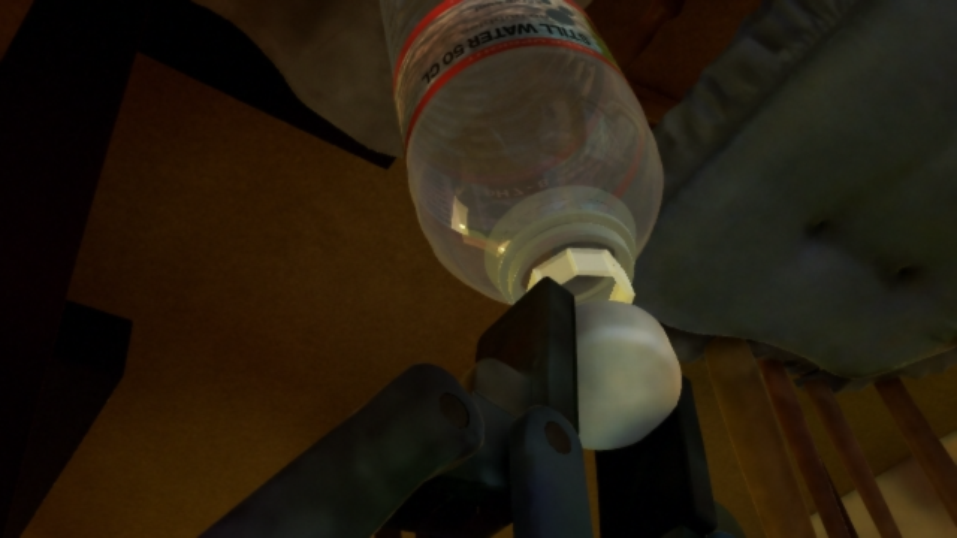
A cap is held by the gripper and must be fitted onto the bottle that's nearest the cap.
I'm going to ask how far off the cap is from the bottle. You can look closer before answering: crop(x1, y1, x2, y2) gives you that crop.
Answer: crop(470, 200, 750, 480)
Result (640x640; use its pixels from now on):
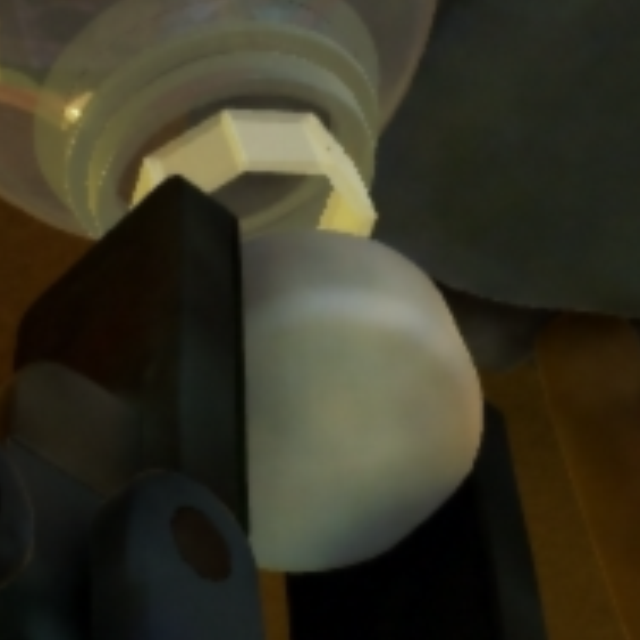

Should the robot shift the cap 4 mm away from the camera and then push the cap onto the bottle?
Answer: Not yet. Tilt the cap's tail end 14.9° away from the camera, pivoting on its leading end. Then make that move, and slide it straight on.
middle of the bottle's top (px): (258, 247)
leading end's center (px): (293, 371)
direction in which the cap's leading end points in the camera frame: [-0.07, -0.45, 0.89]
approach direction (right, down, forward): [-0.16, -0.65, 0.74]
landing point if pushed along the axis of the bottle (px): (239, 221)
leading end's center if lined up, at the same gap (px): (312, 396)
